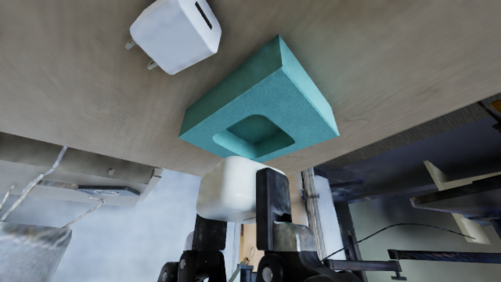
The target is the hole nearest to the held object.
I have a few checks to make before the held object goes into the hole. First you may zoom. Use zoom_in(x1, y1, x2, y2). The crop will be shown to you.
zoom_in(170, 70, 370, 270)
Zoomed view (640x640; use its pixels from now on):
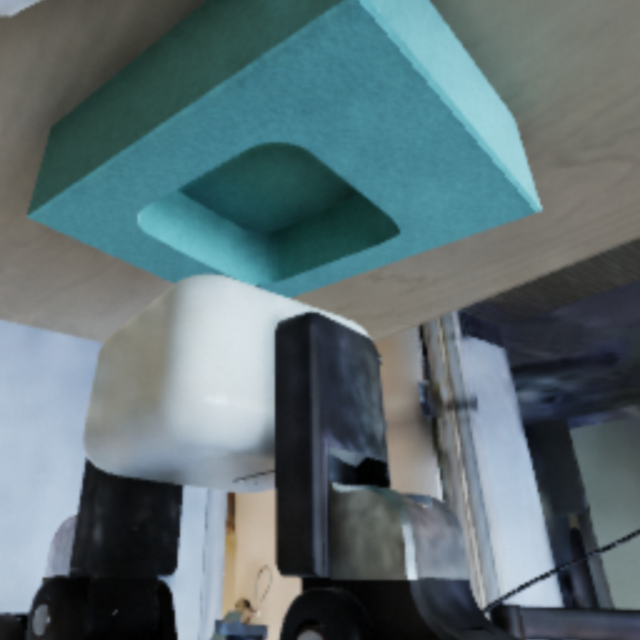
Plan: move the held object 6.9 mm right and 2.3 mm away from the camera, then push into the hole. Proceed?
Not yet. Turn the held object 14° clockwise, as seen from its tail end. Then make that move, and slide it straight in.
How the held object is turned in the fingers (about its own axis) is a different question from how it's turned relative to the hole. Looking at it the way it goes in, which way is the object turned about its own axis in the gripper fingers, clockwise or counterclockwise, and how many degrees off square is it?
14° counterclockwise
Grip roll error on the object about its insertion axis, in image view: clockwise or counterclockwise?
counterclockwise
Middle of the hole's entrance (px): [267, 227]
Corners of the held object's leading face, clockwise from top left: [107, 333], [200, 259], [371, 321], [256, 373]
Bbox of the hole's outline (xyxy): [120, 129, 410, 289]
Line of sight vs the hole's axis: 58°
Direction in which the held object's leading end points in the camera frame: [0.03, -0.83, 0.56]
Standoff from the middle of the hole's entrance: 26.7 mm
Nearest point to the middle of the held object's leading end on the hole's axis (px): [266, 332]
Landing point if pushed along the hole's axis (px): [238, 221]
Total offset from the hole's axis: 7.3 mm
